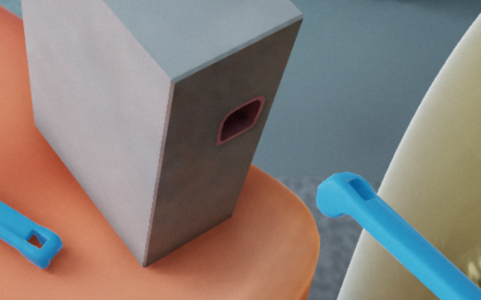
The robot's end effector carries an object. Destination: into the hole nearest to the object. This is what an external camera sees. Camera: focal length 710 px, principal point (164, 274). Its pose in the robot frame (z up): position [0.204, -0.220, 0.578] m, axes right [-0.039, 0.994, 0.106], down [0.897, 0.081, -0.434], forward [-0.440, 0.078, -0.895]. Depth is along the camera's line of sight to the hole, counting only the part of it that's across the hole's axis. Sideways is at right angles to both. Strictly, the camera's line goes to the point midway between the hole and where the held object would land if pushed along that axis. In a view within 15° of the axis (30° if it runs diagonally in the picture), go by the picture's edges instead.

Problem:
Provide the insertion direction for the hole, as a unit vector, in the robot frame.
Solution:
[-0.79, -0.62, 0.00]
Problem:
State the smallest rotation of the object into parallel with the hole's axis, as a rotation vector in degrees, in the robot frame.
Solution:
[-4, 5, 3]
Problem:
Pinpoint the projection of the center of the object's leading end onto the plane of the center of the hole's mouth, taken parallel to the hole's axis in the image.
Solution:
(243, 86)
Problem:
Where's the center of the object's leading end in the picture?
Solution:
(330, 181)
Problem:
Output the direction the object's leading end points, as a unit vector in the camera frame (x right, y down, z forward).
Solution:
[-0.55, -0.72, 0.42]
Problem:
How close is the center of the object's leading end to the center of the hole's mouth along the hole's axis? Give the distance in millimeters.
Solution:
24.6 mm
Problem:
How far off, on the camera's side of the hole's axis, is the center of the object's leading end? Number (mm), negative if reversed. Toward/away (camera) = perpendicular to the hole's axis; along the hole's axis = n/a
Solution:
10.6
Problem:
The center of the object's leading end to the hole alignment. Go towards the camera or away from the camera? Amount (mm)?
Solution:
away, 10.6 mm
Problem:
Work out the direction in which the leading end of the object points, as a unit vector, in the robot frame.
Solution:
[-0.81, -0.57, -0.12]
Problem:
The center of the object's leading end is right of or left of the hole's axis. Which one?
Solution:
right
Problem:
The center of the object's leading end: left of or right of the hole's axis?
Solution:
right
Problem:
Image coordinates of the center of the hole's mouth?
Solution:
(240, 120)
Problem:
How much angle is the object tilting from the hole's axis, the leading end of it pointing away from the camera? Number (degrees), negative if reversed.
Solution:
7
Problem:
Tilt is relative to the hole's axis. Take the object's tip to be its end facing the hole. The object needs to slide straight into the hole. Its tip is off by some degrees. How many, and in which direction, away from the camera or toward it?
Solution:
7 degrees, away from the camera.
